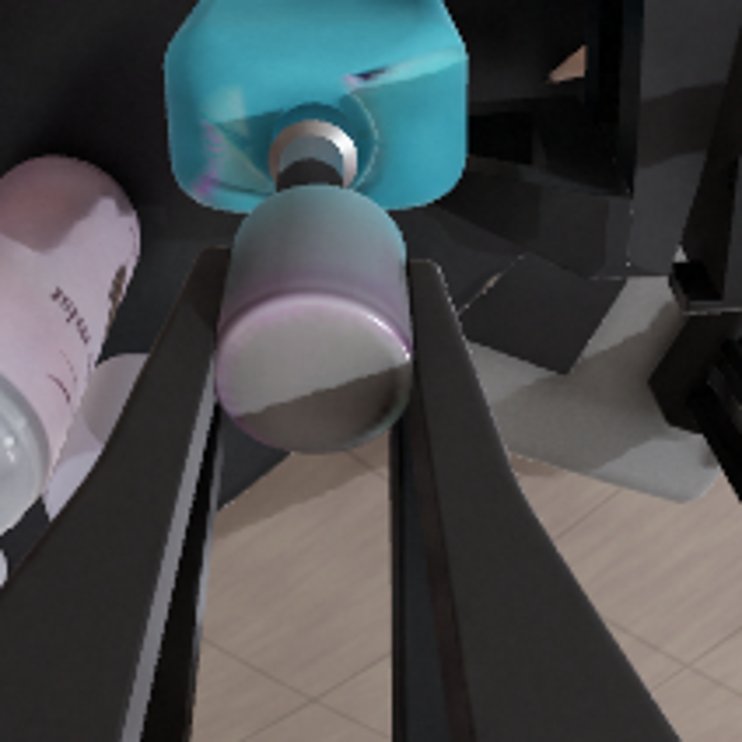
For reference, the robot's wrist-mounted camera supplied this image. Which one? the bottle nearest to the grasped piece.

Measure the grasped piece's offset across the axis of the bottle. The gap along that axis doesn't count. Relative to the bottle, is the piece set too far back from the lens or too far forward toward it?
Too far forward toward the lens, 0.8 mm.
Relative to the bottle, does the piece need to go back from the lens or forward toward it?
Back from the lens, 0.8 mm.
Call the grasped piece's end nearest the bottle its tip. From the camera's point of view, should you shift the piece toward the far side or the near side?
The far side
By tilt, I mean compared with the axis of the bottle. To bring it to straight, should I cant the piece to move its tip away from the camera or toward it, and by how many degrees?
Tip away from the camera, 4°
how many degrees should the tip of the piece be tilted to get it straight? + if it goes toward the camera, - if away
-4°
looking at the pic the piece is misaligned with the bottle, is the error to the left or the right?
to the right
